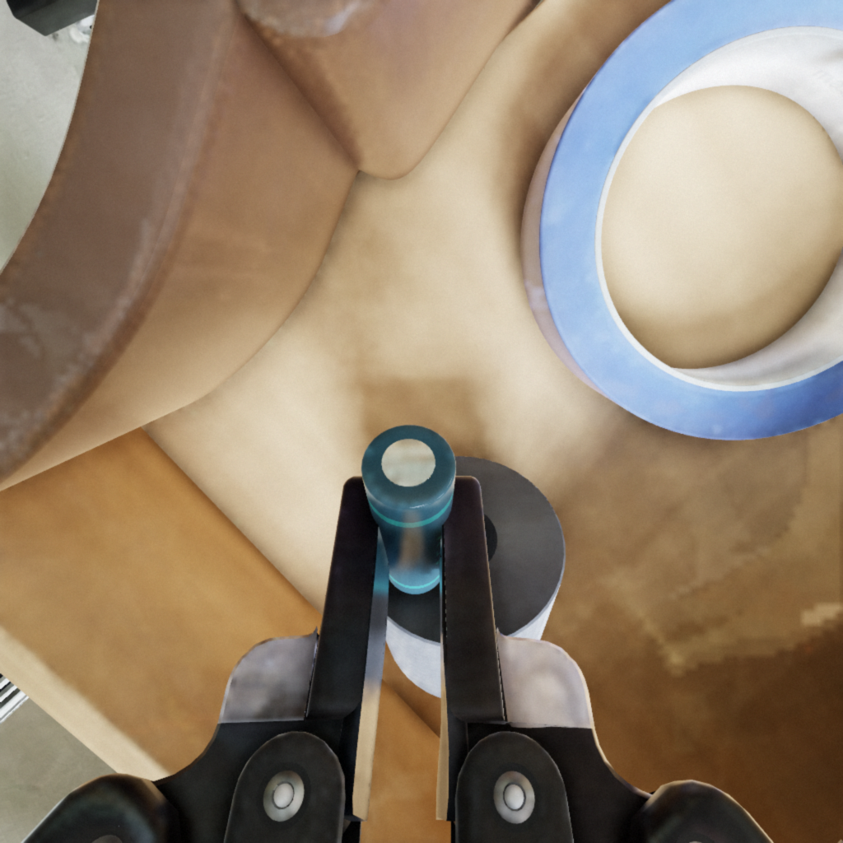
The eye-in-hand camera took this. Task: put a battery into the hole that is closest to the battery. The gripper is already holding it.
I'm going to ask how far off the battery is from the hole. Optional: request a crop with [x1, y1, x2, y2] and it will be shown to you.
[230, 360, 570, 700]
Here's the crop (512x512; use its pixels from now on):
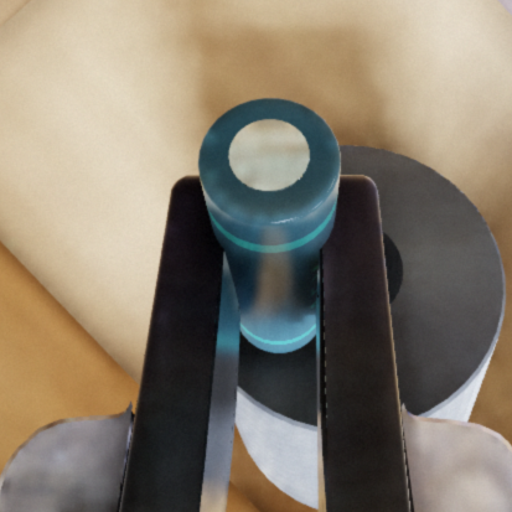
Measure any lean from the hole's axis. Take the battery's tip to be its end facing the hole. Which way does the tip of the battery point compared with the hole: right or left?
Left
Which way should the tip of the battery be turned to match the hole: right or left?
Right
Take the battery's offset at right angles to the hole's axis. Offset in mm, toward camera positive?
6.6 mm
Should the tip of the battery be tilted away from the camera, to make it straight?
No
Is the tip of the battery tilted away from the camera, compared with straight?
Yes
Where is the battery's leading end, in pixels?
(279, 309)
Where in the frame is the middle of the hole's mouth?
(345, 268)
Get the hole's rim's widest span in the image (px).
115
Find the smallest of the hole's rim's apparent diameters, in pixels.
104
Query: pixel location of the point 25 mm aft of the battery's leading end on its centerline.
(275, 250)
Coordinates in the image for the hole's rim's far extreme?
(338, 218)
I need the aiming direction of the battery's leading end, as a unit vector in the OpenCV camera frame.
[0.01, 0.54, 0.84]
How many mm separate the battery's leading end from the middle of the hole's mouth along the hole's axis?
1.5 mm
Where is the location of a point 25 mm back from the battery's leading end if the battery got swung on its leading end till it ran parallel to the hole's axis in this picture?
(263, 224)
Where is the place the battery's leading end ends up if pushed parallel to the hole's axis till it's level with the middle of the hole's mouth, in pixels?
(280, 313)
